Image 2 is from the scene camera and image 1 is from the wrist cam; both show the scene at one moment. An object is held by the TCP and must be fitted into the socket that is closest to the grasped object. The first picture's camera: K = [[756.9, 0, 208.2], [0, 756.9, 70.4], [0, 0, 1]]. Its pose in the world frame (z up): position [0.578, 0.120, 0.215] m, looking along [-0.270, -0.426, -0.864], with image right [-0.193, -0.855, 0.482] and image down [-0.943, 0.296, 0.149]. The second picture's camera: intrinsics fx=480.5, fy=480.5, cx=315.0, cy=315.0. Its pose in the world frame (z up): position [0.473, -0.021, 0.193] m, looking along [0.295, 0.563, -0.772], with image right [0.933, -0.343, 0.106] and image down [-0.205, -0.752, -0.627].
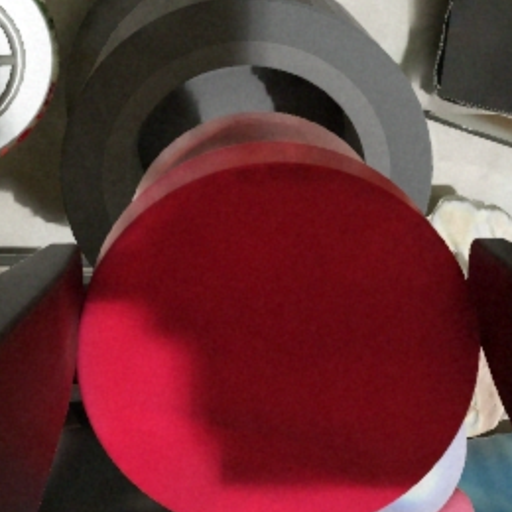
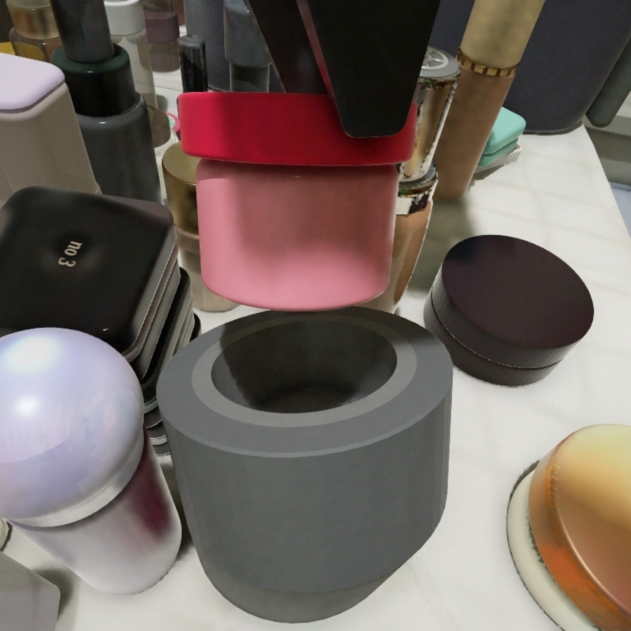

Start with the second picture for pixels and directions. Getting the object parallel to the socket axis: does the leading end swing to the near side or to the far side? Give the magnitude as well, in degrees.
far side, 1 deg
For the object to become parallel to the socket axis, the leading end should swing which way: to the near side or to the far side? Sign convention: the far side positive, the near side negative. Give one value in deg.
1
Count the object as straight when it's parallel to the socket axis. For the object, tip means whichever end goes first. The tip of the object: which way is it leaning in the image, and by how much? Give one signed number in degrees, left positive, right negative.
6°
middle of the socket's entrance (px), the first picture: (246, 181)
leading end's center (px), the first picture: (257, 235)
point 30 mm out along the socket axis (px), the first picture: (255, 248)
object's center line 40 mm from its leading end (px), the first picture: (275, 346)
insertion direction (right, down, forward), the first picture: [-0.01, -0.27, 0.96]
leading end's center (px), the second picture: (296, 278)
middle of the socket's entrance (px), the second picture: (304, 359)
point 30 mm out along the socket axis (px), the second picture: (294, 259)
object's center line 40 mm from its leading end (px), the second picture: (299, 116)
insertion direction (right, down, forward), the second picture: [0.07, 0.91, 0.40]
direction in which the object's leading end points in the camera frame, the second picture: [-0.03, 0.92, 0.38]
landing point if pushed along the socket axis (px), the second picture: (304, 360)
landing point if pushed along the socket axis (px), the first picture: (249, 181)
